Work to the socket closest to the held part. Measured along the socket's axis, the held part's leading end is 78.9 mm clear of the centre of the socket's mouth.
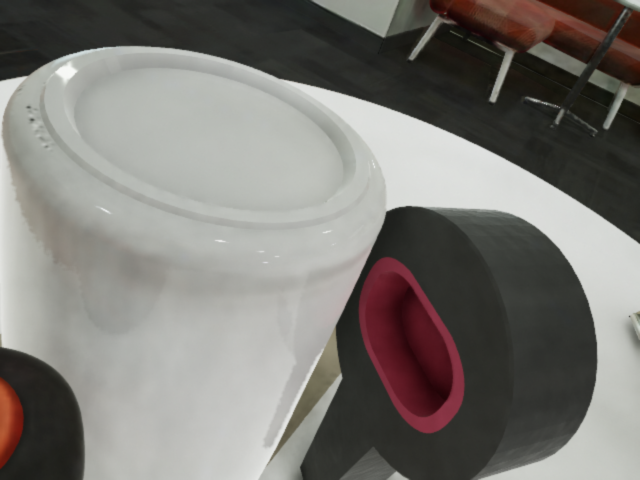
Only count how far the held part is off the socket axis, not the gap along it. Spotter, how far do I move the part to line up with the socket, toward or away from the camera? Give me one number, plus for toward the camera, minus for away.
-15.2 mm
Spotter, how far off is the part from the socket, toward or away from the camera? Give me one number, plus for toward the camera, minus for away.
+15.2 mm
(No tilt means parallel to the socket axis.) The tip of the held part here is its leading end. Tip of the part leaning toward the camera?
Yes
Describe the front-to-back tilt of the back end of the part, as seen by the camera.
Leaning away from the camera
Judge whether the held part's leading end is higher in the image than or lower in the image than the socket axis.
Lower
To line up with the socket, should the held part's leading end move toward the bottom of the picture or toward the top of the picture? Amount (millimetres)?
10.8 mm up
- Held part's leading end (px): [84, 441]
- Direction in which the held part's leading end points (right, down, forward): [0.89, -0.06, 0.45]
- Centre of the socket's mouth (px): [403, 341]
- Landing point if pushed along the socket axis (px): [448, 380]
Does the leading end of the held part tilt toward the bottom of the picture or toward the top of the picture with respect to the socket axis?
Up
